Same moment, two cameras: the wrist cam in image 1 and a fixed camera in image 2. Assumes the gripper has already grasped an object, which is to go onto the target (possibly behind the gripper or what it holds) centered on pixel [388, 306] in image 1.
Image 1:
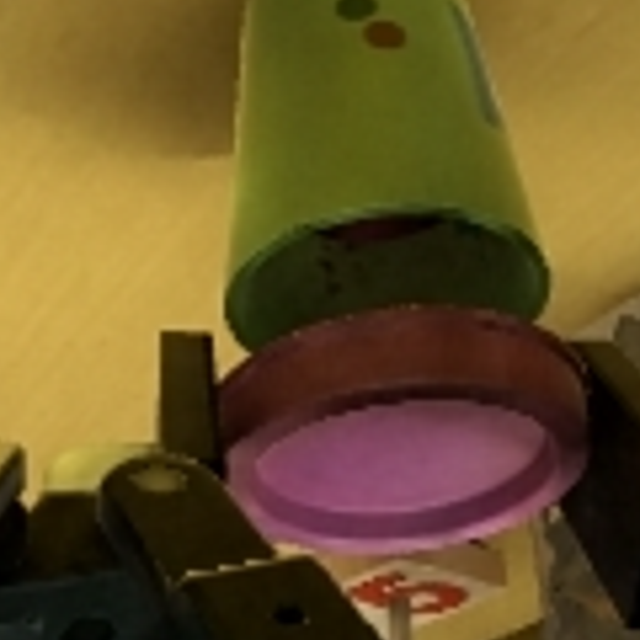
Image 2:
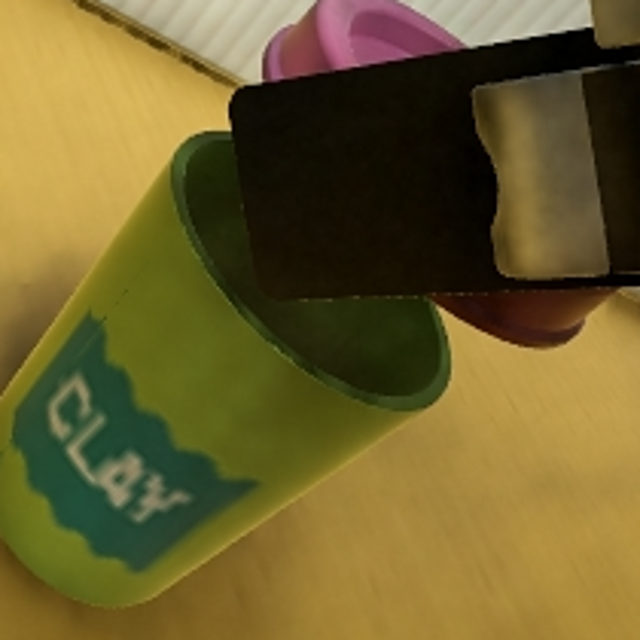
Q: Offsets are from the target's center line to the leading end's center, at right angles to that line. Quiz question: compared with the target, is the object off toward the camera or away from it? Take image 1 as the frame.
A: Toward it
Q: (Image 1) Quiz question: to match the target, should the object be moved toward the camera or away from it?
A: Away from it
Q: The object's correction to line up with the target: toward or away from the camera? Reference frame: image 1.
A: Away
